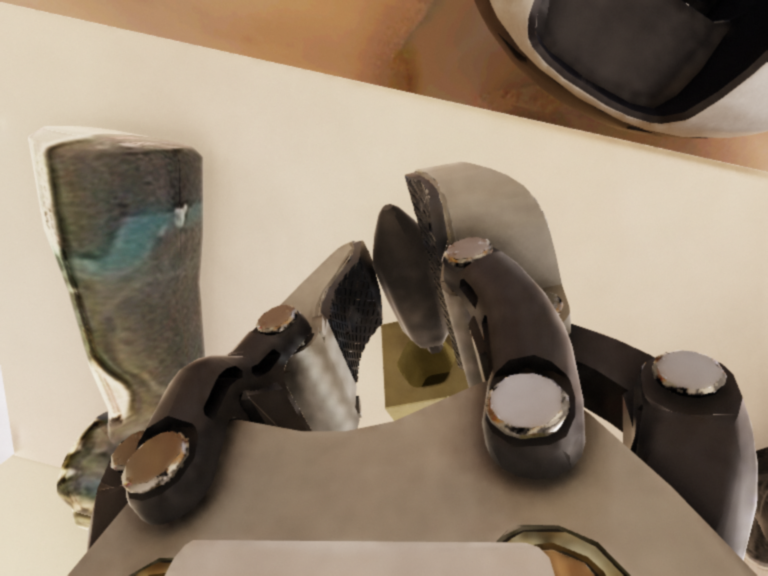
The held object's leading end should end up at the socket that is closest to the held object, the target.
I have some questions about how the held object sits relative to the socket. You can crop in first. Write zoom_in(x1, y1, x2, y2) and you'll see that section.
zoom_in(300, 150, 600, 450)
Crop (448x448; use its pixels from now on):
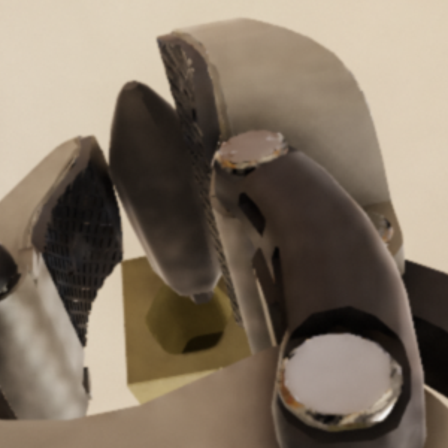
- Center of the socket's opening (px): [187, 314]
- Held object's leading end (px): [202, 295]
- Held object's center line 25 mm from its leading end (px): [175, 216]
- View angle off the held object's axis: 43.4°
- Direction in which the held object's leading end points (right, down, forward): [0.30, 0.74, 0.60]
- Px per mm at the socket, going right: 4.2
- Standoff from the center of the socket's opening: 4.7 mm
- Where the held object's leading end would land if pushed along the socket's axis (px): [206, 305]
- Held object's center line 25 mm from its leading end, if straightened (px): [176, 234]
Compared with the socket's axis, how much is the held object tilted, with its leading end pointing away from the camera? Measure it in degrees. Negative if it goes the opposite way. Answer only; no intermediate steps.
-11.5
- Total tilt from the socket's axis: 11.9°
